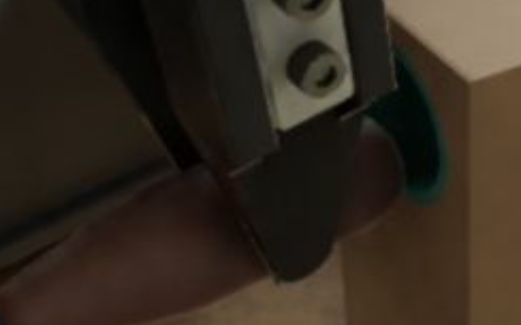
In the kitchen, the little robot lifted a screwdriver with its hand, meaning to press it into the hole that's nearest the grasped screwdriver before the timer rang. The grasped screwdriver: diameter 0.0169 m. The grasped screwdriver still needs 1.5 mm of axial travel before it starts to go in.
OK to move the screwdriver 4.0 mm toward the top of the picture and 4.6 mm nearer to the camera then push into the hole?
Not yet. Swing the screwdriver's back end 4° toward the top of the picture and 3° further from the camera, pivoting on its leading end. Then make that move, and slide it straight in.
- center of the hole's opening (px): (395, 119)
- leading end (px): (383, 154)
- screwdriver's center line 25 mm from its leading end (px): (218, 228)
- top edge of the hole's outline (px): (365, 44)
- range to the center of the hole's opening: 19.5 cm
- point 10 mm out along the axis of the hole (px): (328, 142)
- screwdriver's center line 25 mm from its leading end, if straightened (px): (210, 217)
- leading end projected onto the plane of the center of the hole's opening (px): (393, 150)
